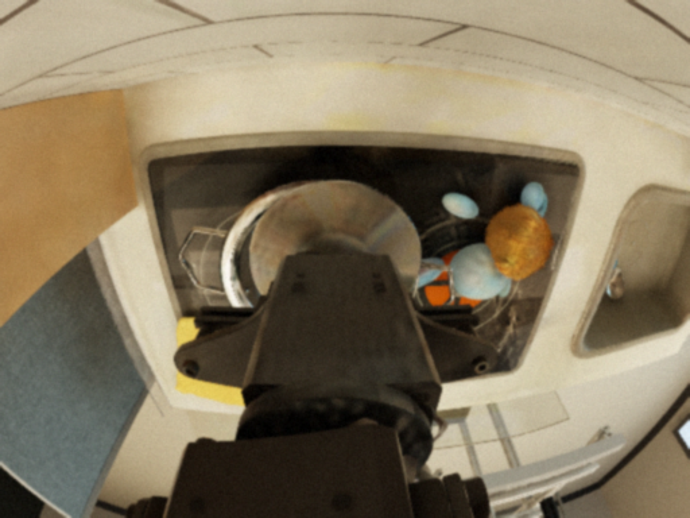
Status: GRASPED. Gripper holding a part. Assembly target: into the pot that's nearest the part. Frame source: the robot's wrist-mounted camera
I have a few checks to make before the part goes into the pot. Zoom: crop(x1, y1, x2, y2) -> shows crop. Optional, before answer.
crop(180, 60, 580, 460)
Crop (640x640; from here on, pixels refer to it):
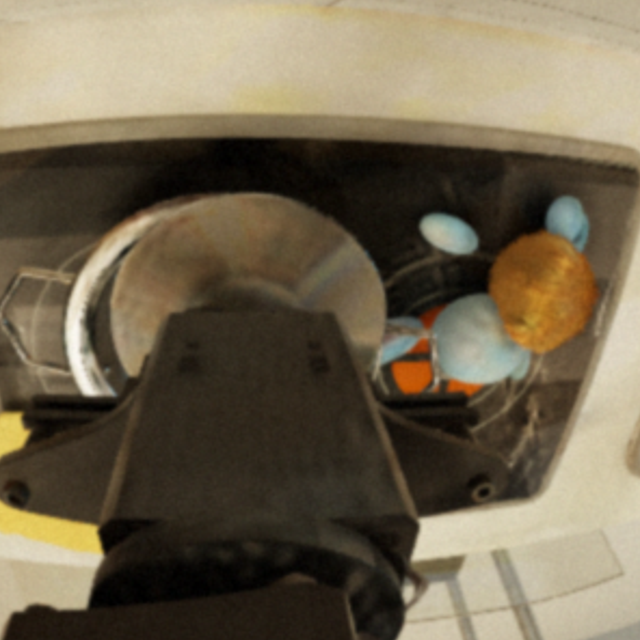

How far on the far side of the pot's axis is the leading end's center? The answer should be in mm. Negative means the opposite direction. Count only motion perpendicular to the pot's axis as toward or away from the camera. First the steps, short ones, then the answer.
Leading end at x=247, y=328, pot at x=220, y=355
Gap along the axis ≈ 3.4 mm
Pushed straight in, it lands at x=247, y=323
Its miss has a component of 32.7 px towards the camera
Scale that way ≈ 2.78 px/mm
Offset = 32.7 / 2.78 = 11.8 mm
So: -11.8

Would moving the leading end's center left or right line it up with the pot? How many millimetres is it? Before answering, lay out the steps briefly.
Leading end at x=247, y=328, pot at x=220, y=355
Gap along the axis ≈ 3.4 mm
Pushed straight in, it lands at x=247, y=323
Its miss has a component of 26.2 px right
Scale that way ≈ 3.26 px/mm
Offset = 26.2 / 3.26 = 8.0 mm
So: 8.0 mm left
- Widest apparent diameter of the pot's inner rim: 278 px
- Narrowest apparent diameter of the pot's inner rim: 235 px
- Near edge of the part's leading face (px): x=253, y=192
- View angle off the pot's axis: 33°
